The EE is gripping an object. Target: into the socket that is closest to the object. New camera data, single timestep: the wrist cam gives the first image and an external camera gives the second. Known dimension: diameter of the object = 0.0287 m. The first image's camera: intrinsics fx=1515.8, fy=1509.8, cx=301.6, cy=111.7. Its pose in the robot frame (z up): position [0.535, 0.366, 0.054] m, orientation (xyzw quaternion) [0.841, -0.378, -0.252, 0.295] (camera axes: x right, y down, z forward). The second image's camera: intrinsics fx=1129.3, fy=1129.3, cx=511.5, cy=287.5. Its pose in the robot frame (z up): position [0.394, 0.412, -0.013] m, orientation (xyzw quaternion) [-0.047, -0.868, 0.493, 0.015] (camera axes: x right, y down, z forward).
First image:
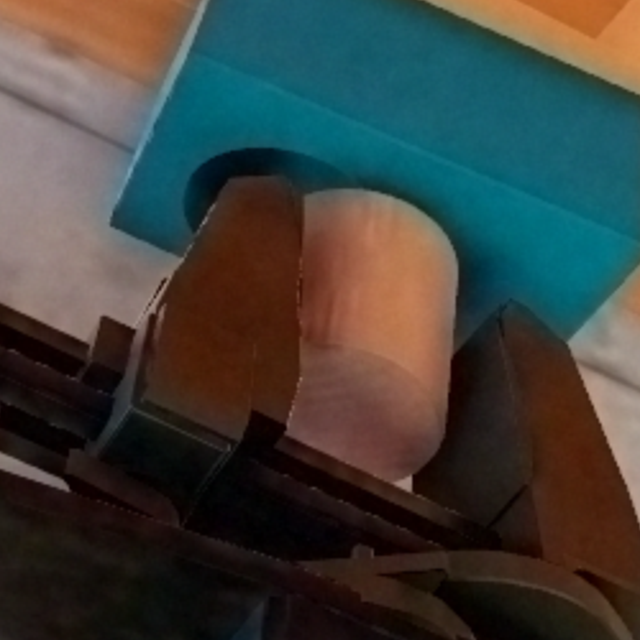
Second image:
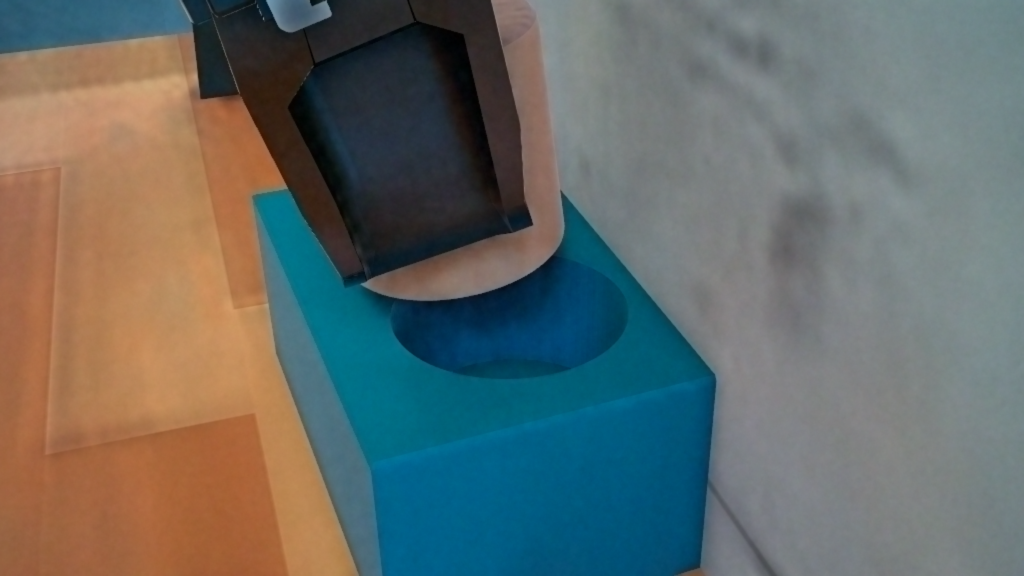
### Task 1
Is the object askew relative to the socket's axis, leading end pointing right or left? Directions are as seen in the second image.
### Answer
right
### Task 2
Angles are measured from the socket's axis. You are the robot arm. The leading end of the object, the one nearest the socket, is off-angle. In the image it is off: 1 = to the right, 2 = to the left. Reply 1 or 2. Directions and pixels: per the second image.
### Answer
1
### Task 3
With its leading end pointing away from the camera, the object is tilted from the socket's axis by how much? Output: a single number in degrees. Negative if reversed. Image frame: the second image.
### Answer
0.6
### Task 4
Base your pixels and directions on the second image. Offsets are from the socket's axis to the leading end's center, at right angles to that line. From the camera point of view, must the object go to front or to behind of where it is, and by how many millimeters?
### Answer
To front, 9.7 mm
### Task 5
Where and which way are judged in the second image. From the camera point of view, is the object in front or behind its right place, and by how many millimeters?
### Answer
Behind, 9.7 mm
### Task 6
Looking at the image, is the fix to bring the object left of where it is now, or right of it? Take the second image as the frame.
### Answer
The fix is to bring it right.
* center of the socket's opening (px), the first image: (282, 220)
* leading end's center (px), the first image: (356, 262)
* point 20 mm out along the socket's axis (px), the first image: (251, 329)
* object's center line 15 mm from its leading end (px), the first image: (344, 340)
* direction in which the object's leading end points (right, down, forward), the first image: [0.14, -0.62, 0.77]
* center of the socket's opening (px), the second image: (509, 309)
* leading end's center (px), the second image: (455, 242)
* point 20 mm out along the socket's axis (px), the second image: (505, 162)
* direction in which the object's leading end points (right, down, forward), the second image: [0.13, 0.84, 0.52]
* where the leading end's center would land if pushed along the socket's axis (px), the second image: (456, 272)
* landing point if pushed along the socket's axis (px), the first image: (361, 238)
